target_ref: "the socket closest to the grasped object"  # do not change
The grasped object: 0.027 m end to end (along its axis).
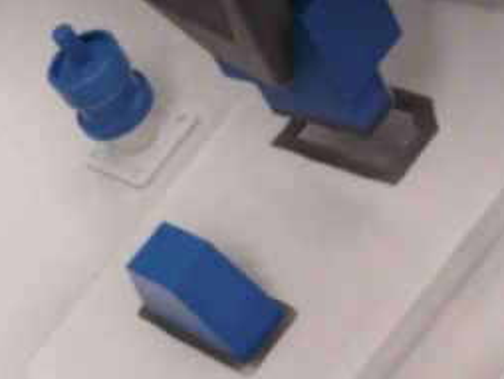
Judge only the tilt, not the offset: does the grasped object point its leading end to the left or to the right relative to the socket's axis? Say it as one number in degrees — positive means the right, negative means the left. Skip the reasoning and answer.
1

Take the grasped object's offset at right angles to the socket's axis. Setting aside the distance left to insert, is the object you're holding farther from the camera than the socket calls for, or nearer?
Nearer

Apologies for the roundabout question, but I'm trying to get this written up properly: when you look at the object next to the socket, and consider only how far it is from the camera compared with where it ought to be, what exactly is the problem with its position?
It's too close to the camera

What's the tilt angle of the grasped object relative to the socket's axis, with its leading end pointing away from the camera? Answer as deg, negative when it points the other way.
-2

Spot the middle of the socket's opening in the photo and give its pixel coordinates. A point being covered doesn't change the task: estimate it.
x=359, y=126

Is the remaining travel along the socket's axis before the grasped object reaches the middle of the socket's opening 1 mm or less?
no

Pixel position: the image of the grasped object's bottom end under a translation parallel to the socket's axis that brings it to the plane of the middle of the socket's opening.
x=373, y=172

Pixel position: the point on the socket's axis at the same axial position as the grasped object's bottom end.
x=322, y=57
